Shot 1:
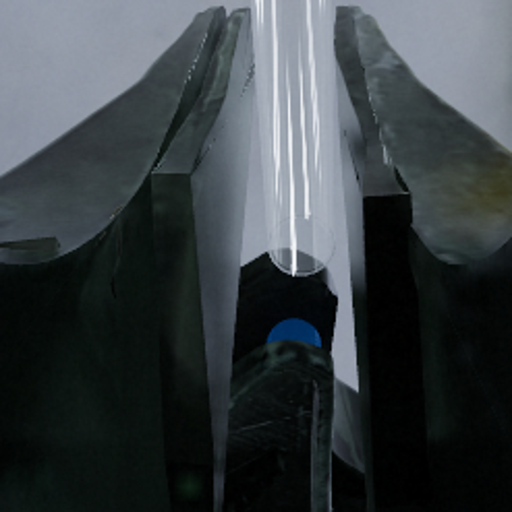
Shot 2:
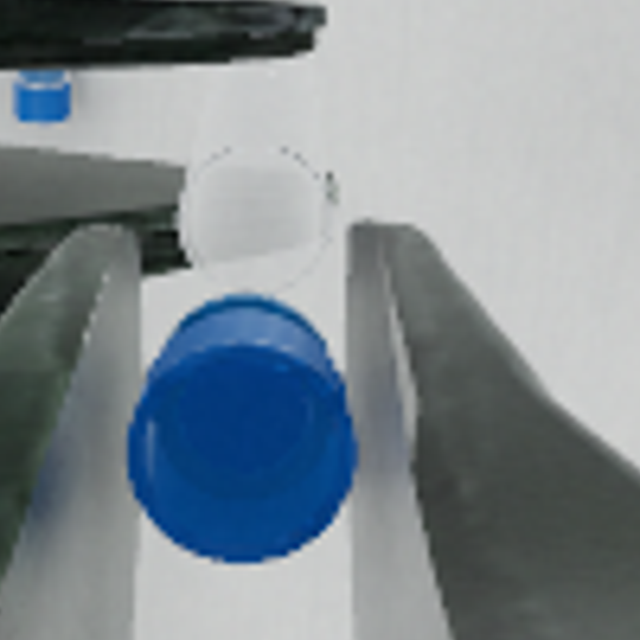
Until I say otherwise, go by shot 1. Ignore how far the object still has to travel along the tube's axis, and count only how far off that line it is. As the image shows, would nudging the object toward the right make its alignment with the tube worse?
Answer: No
